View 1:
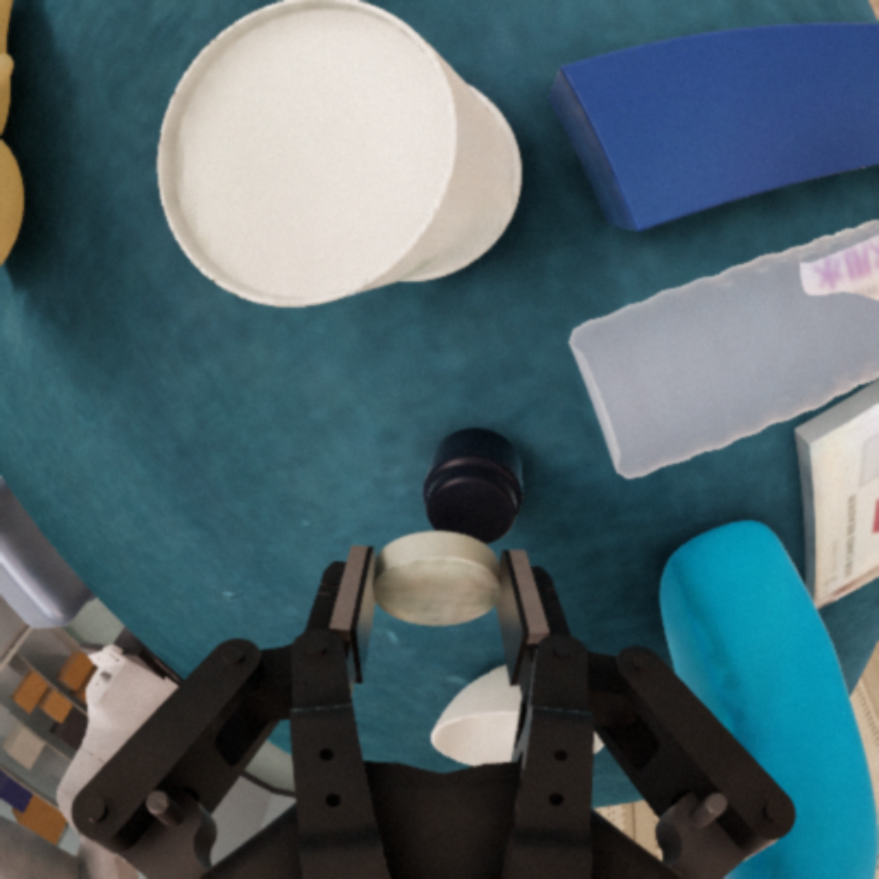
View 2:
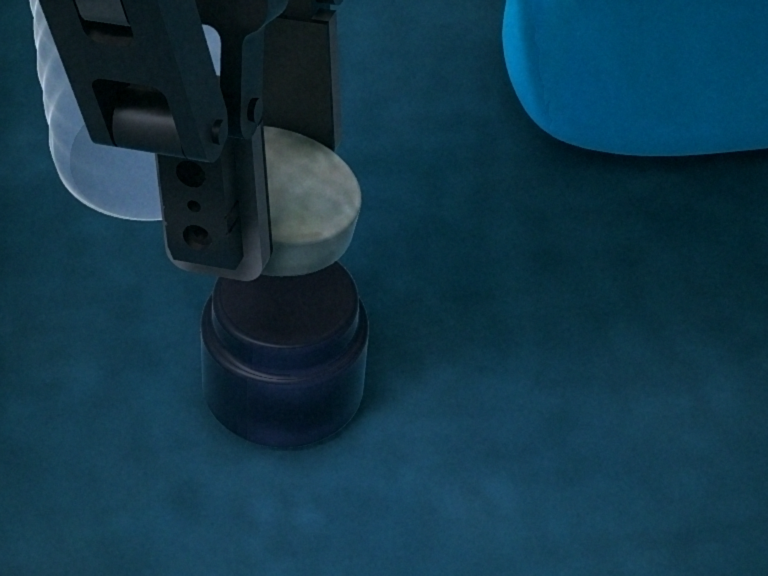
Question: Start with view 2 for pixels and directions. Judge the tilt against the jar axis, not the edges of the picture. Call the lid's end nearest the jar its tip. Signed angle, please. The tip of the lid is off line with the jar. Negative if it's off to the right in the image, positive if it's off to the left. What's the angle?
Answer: 9.8°
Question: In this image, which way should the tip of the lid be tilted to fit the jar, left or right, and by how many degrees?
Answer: Right, 9.8 degrees
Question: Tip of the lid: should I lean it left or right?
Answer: Right.
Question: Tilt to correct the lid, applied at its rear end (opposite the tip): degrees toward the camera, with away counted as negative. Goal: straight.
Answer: 5.8°
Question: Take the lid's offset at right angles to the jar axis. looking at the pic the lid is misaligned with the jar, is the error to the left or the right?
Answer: to the left
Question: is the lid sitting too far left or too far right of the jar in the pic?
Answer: too far left
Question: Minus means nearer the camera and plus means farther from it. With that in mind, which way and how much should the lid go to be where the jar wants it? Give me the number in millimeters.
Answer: +6.7 mm
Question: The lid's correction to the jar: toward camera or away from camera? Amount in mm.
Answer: Away from camera, 6.7 mm.
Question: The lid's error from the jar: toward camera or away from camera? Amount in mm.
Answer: Toward camera, 6.7 mm.
